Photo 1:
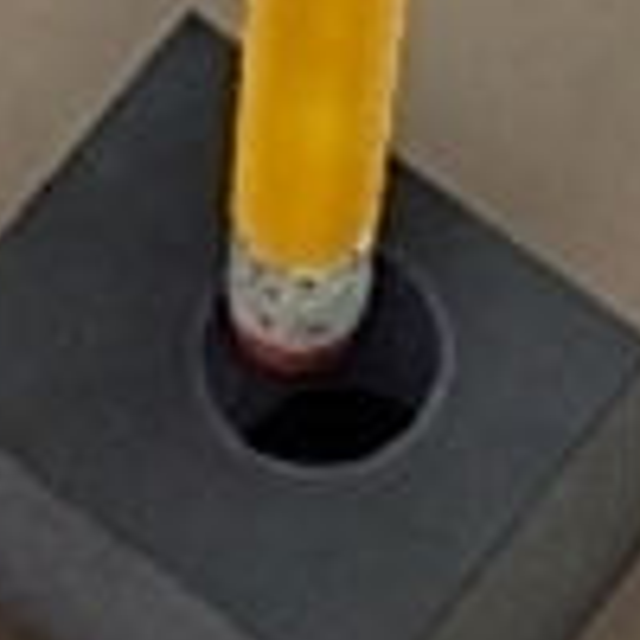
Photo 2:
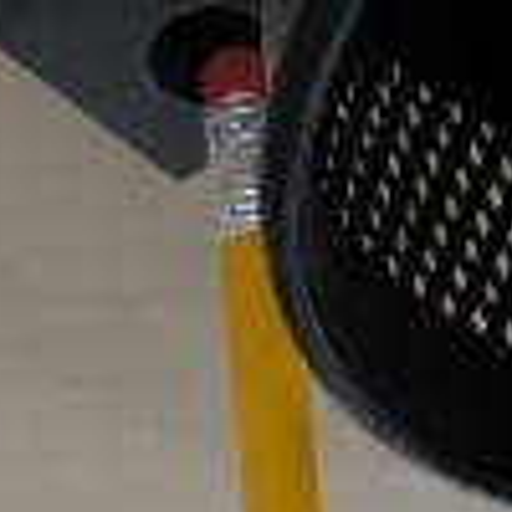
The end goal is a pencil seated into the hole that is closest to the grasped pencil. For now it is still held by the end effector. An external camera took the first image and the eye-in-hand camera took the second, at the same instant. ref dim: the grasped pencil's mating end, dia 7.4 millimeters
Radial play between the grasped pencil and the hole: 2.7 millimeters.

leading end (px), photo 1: [295, 313]
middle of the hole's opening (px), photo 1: [321, 352]
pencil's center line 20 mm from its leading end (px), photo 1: [308, 183]
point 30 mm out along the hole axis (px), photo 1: [299, 162]
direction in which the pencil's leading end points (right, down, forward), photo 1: [-0.14, 0.42, 0.89]
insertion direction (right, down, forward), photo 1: [-0.07, 0.41, 0.91]
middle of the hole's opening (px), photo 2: [214, 58]
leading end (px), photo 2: [237, 66]
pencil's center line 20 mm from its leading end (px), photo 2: [259, 286]
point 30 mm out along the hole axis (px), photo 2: [249, 374]
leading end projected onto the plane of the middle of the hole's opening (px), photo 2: [235, 51]
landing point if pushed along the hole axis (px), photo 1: [296, 322]
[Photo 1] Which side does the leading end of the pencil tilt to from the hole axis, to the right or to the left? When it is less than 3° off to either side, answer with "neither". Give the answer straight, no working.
left
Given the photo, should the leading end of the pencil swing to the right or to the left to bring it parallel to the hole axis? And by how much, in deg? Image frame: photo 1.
4° right
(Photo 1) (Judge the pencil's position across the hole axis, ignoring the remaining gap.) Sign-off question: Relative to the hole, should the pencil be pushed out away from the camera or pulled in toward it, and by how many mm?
In toward the camera, 1.9 mm
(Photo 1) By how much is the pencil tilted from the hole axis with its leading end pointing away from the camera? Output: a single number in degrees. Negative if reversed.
0
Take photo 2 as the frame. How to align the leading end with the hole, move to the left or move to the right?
left
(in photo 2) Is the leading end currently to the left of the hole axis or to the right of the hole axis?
right
